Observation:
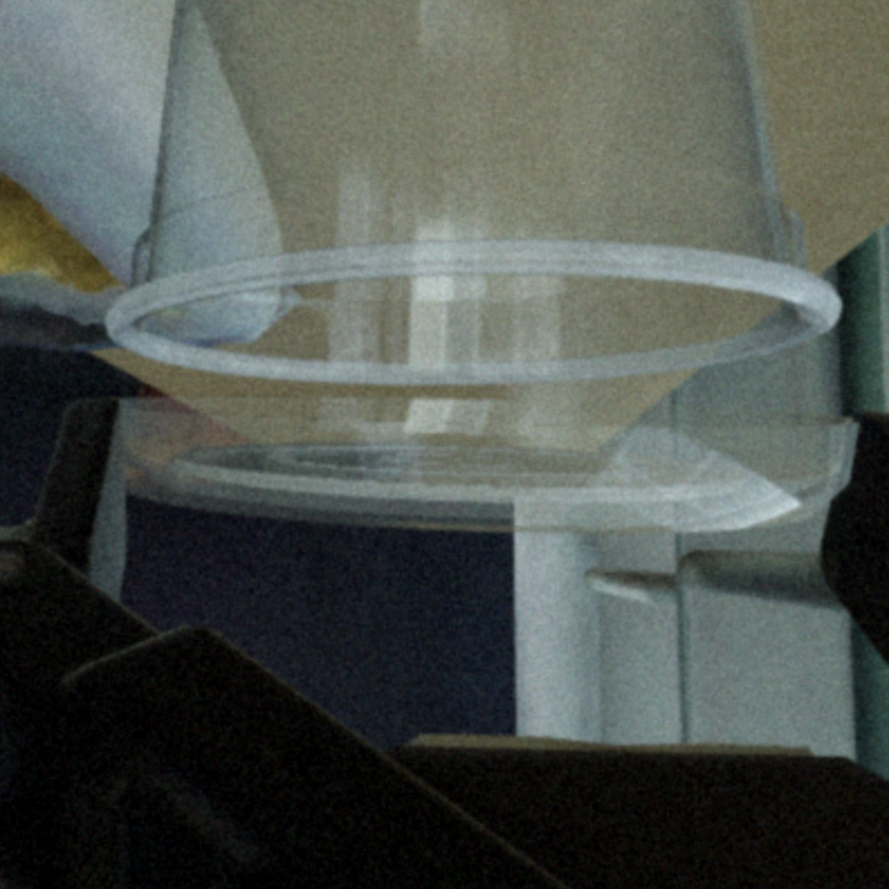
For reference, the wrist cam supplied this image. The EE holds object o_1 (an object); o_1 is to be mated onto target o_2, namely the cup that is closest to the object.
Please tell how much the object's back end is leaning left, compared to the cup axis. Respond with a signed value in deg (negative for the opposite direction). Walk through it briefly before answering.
Leading end at (452, 407)
10 mm back along its center line: (450, 482)
If it were straight, that would be at (452, 483)
The difference has a component of 2.4 px left
At about 7.7 px/mm, that's 2.4 / 7.7 = 0.3 mm
Its back end leans asin(0.3 / 10) = 2° that way, so its leading end points right
Answer: 2
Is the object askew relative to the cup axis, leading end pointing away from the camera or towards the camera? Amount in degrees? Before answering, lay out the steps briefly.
If it were straight, the object would be seen about 84° from end-on
It's seen about 92° from end-on
Its back end leans 92 - 84 = 8° away from the camera, so its leading end points towards the camera
Answer: Towards, 8°
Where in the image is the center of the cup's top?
(452, 343)
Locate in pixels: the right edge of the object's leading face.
(846, 417)
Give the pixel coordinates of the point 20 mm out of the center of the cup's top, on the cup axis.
(453, 493)
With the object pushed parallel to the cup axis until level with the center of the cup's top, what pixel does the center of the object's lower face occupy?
(451, 343)
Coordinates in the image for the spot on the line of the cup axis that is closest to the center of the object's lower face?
(452, 408)
